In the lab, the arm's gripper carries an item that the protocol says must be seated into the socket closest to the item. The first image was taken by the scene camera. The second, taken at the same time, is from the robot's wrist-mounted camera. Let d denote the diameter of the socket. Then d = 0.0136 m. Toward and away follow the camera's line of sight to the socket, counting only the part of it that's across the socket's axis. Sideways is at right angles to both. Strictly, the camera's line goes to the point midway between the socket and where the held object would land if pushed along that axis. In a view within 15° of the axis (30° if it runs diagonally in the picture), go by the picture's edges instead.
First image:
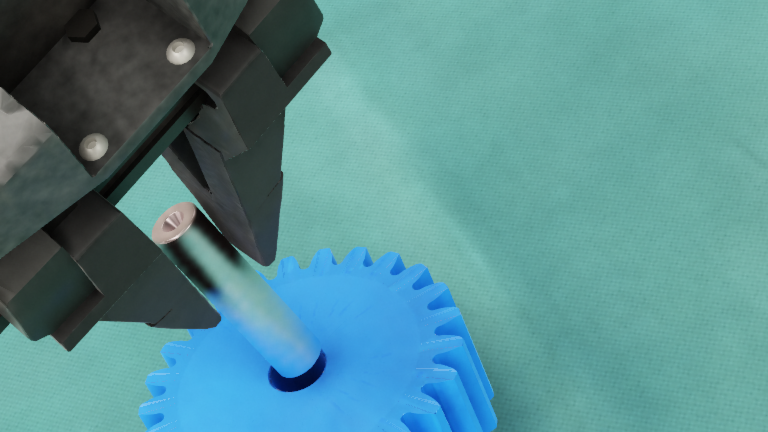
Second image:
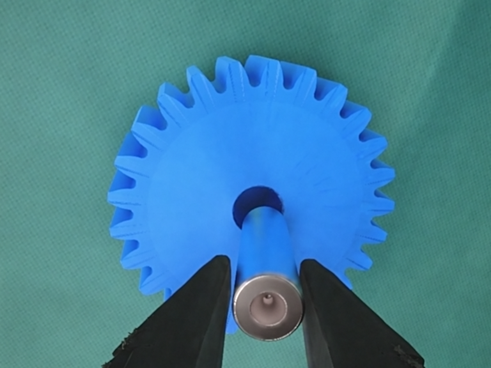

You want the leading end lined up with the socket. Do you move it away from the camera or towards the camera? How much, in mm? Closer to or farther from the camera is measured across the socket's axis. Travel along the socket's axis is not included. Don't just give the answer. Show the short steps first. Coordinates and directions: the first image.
The first image: leading end at (300, 357), socket at (297, 368)
The second image: leading end at (264, 227), socket at (258, 210)
Let g be the gap along the axis, d the offset away from the first image's camera, and s the offset to the right in the first image
s ≈ 1.7 mm
In the first image it looks 1.8 mm out along the axis: 0.74 g + 0.67 d = 1.8
In the second image it looks 4.9 mm out along the axis: 0.4 g - 0.66 d + 0.64 s = 4.9
Solving: g = 4.9 mm, d = -2.8 mm
Answer: away, 2.8 mm
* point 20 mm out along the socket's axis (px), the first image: (267, 310)
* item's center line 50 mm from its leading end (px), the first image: (172, 221)
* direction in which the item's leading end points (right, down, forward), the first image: [0.52, 0.63, 0.57]
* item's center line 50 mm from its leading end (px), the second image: (268, 308)
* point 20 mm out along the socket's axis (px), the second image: (273, 241)
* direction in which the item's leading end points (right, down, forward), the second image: [0.03, -0.17, 0.99]
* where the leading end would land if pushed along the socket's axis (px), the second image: (261, 220)
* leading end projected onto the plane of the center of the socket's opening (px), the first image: (307, 371)
